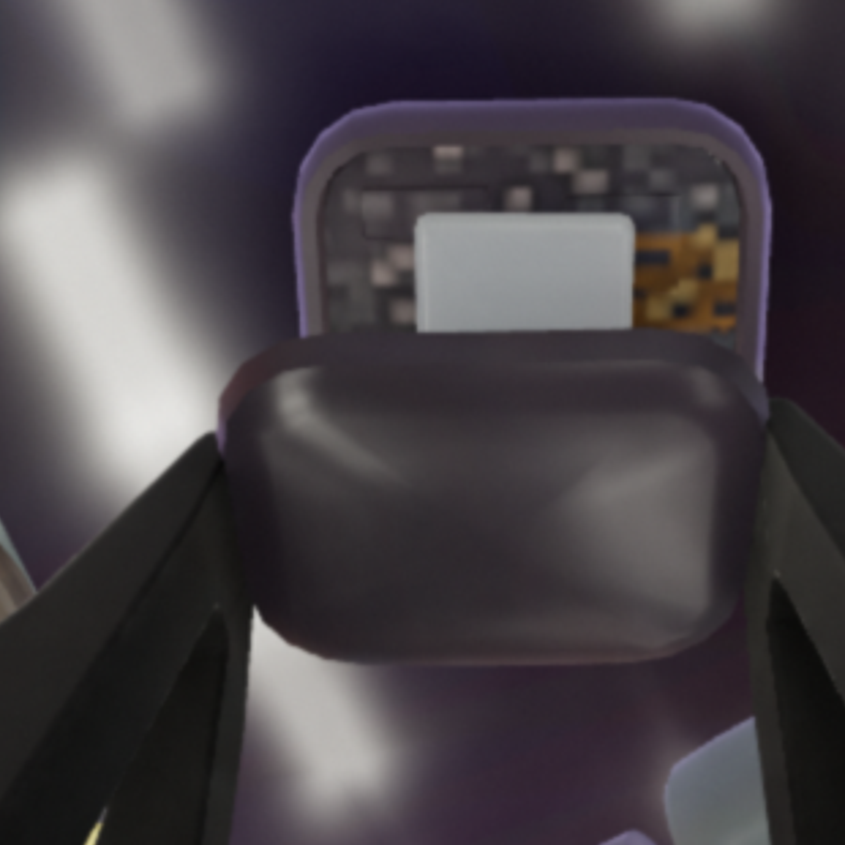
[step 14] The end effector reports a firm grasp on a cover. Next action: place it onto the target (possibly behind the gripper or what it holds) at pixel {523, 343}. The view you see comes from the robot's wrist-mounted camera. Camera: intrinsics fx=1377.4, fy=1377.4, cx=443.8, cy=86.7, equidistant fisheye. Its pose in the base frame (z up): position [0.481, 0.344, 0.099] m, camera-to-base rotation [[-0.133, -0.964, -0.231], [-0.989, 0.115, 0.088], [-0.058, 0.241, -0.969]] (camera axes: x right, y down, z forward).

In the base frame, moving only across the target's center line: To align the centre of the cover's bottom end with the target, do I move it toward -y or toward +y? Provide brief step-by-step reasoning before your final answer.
Move to the right ≈ 2.1 mm, along [-0.14, -0.99, 0.00]
Move further from the camera ≈ -4.9 mm, along [-0.99, 0.14, 0.00]
y: 2.1 × -0.99 + -4.9 × 0.14 = -2.8 mm
Answer: -y
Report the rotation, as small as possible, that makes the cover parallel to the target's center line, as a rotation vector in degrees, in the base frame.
[0, 13, 0]
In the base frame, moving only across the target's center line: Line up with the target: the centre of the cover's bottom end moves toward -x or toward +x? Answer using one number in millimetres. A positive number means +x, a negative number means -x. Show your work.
Move to the right ≈ 2.1 mm, along [-0.14, -0.99, 0.00]
Move further from the camera ≈ -4.9 mm, along [-0.99, 0.14, 0.00]
x: 2.1 × -0.14 + -4.9 × -0.99 = 4.6 mm
Answer: 4.6
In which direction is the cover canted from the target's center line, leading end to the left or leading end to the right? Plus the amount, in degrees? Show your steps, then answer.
Leading end at (494, 502)
10 mm back along its center line: (494, 592)
If it were straight, that would be at (490, 570)
The difference has a component of 3.9 px to the right
At about 13.43 px/mm, that's 3.9 / 13.43 = 0.3 mm
Its rear end leans asin(0.3 / 10) = 2° that way, so its leading end points to the left
Answer: left, 2°
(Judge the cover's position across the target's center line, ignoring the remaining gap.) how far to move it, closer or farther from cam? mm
closer, 4.9 mm
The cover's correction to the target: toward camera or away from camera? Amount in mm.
Toward camera, 4.9 mm.
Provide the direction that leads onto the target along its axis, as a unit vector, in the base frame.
[0.00, 0.00, -1.00]
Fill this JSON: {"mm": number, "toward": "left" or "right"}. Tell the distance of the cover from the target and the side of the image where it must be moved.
{"mm": 2.1, "toward": "right"}
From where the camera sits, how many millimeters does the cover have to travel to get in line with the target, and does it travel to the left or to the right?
2.1 mm, to the right
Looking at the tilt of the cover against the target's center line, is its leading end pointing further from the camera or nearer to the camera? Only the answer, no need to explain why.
nearer
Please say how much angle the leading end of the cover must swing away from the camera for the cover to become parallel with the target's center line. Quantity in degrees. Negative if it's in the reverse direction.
13
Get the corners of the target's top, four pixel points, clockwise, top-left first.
(411, 220), (637, 221), (628, 457), (417, 456)
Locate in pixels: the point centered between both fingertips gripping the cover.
(494, 473)
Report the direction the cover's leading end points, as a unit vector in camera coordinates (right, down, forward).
[0.03, -0.45, 0.89]
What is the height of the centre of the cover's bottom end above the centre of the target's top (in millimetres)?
20.4 mm
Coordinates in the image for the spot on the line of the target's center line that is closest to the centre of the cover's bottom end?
(522, 450)
